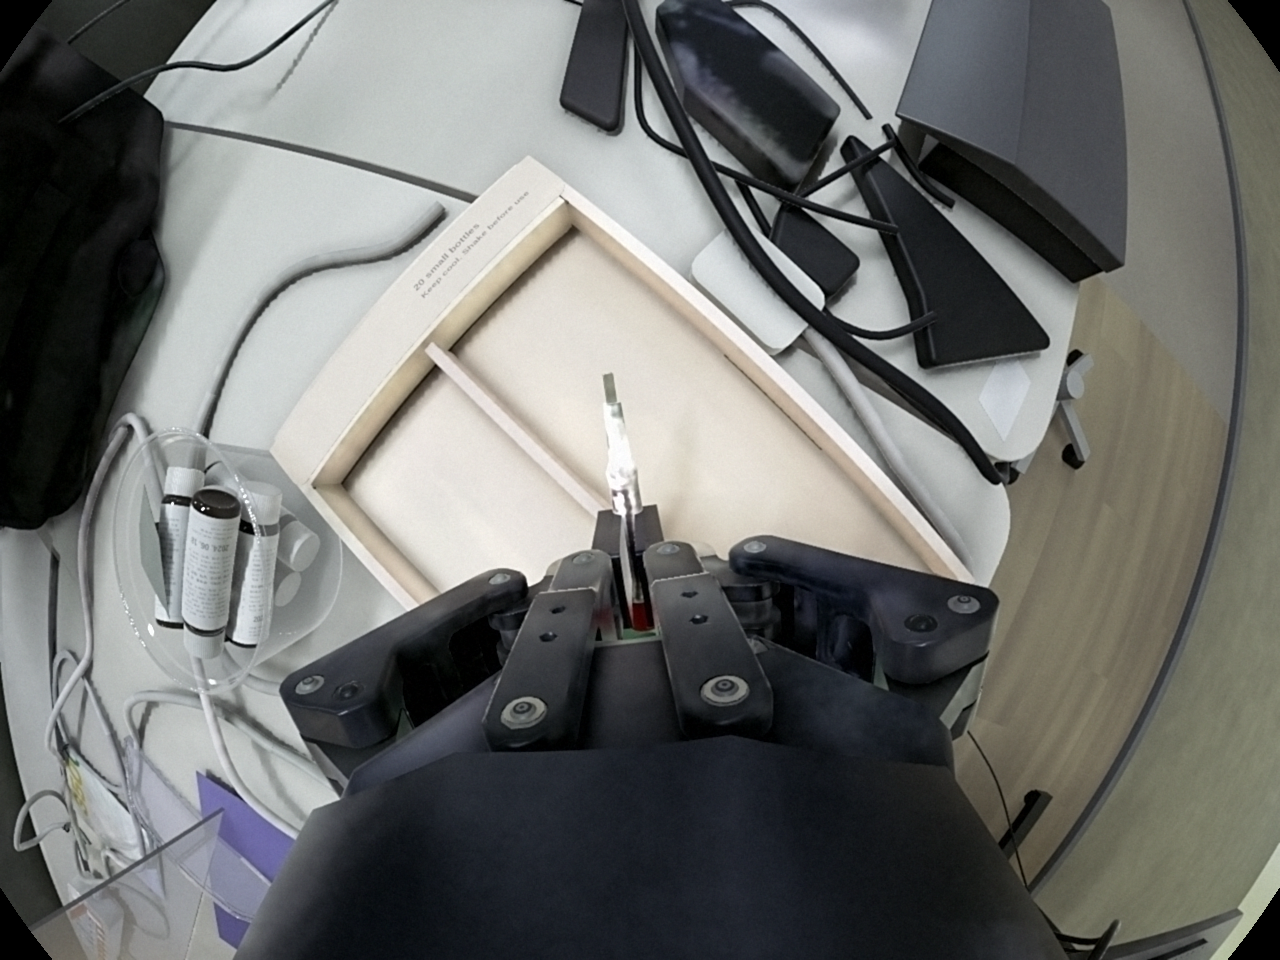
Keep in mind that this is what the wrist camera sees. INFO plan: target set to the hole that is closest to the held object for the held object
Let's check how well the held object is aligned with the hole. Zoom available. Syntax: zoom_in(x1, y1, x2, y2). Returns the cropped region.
zoom_in(490, 510, 690, 710)
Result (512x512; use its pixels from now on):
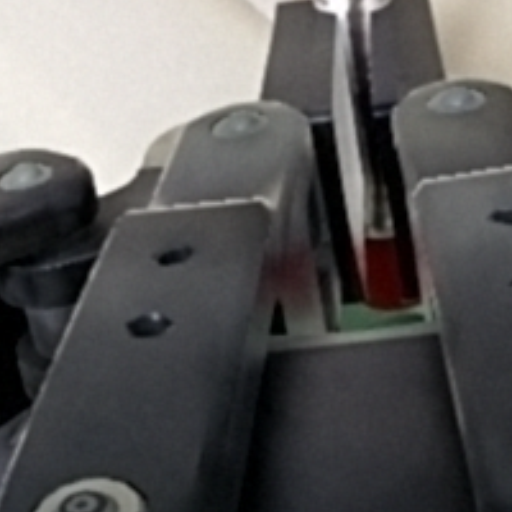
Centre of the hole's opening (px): x=404, y=340
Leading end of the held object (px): x=398, y=295

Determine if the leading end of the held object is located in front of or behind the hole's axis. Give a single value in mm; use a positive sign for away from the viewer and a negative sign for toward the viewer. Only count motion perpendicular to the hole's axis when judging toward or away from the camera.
-3

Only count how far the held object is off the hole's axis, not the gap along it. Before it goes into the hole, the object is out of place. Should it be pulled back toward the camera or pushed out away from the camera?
Pushed out
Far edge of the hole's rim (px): x=400, y=314
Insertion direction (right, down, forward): [0.13, 0.95, 0.28]
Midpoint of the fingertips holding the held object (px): x=364, y=71
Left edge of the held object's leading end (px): x=353, y=302

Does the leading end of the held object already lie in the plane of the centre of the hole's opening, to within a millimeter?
No
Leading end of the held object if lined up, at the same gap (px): x=395, y=282
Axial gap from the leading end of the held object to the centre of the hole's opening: 9 mm
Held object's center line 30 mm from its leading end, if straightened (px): x=366, y=83

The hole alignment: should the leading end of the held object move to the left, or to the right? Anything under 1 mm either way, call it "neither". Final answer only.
neither

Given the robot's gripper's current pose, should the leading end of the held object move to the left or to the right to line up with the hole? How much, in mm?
0 mm
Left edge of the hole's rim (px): x=356, y=347
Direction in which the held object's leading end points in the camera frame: [0.13, 0.95, 0.28]
